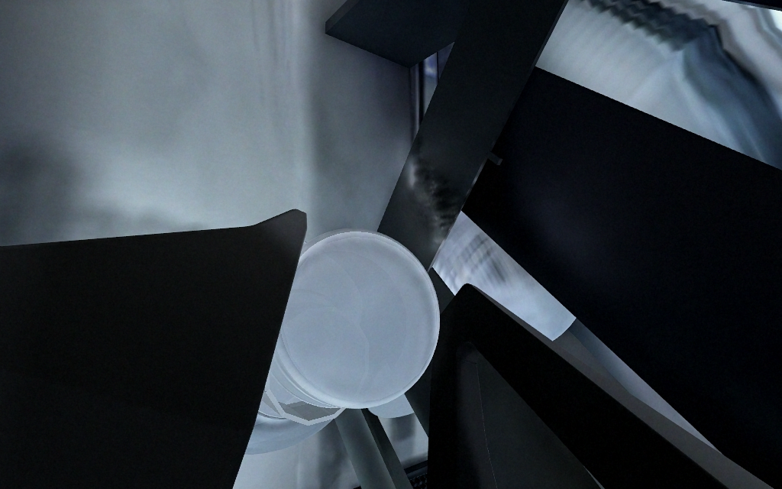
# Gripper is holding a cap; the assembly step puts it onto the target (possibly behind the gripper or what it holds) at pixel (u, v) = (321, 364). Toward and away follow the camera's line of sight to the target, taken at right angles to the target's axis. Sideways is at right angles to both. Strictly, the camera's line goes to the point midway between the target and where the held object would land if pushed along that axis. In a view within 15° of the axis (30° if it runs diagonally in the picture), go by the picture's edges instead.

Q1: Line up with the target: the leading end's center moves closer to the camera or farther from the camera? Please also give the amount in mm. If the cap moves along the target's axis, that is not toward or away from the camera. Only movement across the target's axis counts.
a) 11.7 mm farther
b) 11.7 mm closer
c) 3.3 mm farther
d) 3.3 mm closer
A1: a

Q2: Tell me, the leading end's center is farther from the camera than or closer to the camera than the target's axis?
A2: Closer

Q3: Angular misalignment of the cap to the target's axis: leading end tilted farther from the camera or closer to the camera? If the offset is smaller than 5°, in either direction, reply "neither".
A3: Farther

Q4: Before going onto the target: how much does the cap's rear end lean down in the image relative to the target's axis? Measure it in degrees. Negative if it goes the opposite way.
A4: -6

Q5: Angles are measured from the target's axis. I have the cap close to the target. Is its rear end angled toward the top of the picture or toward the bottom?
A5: Top

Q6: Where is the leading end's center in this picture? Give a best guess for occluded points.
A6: (341, 321)

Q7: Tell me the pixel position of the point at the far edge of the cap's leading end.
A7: (412, 345)

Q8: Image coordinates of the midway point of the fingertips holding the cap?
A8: (377, 270)

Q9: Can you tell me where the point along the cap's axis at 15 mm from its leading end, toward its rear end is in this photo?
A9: (360, 316)

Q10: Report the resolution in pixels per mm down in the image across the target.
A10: 3.4

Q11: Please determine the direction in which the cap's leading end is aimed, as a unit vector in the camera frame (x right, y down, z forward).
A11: [-0.40, 0.24, 0.89]

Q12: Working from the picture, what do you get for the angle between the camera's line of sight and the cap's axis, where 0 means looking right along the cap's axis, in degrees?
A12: 17

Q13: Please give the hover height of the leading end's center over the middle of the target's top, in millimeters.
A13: 23.0

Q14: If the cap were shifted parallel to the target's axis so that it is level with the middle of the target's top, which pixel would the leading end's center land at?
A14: (304, 312)

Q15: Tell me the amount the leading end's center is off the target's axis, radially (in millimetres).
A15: 17.6
